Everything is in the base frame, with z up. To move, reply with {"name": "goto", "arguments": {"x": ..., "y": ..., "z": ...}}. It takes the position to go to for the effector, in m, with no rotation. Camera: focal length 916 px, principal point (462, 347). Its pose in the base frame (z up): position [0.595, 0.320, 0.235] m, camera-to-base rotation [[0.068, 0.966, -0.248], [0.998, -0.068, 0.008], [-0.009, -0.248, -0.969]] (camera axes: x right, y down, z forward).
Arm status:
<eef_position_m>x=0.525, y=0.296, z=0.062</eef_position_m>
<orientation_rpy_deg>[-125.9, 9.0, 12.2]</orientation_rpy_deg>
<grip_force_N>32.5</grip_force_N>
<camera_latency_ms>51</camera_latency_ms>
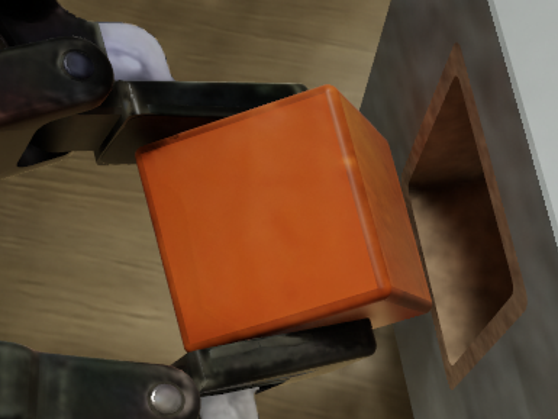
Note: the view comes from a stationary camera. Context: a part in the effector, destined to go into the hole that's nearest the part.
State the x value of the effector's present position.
0.525
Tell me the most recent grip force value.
32.5 N
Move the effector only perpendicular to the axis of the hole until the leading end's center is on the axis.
{"name": "goto", "arguments": {"x": 0.531, "y": 0.297, "z": 0.062}}
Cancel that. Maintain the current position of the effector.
{"name": "goto", "arguments": {"x": 0.525, "y": 0.296, "z": 0.062}}
